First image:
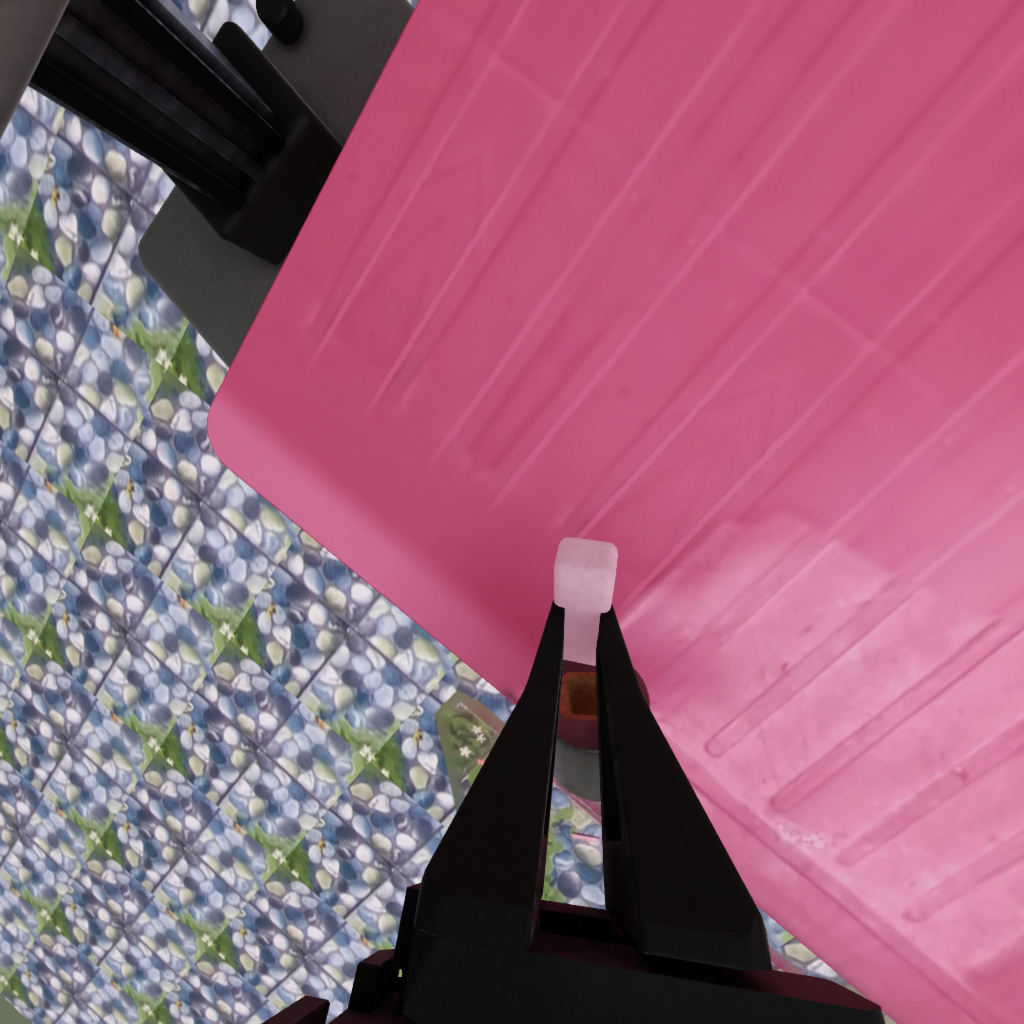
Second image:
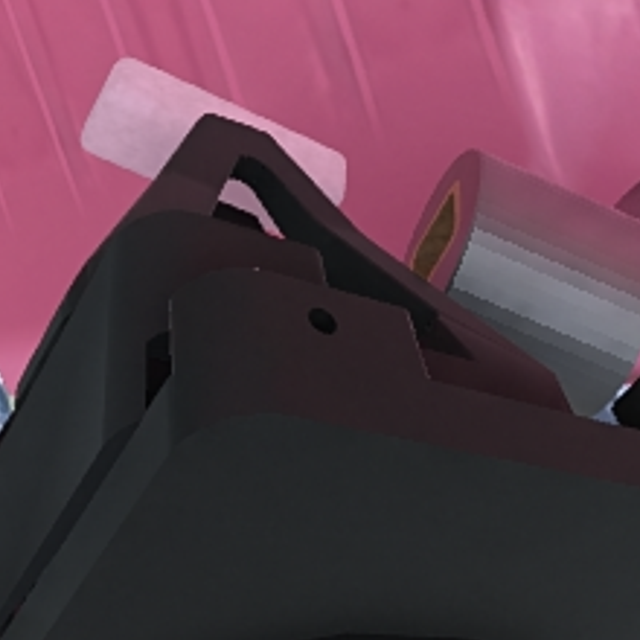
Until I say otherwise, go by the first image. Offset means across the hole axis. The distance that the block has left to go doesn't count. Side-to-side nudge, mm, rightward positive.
3 mm

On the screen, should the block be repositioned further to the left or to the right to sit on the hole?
It should be repositioned further to the right.

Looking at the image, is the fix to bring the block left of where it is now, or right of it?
The fix is to bring it right.

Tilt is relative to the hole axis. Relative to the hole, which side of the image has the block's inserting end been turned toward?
Left

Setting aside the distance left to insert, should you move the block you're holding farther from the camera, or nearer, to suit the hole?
Nearer

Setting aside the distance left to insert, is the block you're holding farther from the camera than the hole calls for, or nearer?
Farther

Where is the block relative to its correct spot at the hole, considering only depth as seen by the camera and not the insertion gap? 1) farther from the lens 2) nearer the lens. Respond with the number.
1

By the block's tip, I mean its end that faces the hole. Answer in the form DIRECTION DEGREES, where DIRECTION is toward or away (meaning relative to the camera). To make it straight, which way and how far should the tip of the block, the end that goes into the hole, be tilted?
toward 9

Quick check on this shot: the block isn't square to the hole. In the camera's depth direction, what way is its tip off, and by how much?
Away from the camera, 9°

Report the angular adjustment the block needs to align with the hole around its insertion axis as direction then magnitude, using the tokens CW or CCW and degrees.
CCW 7

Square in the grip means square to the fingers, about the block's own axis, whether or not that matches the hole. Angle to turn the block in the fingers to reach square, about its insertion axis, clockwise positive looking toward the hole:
-7°
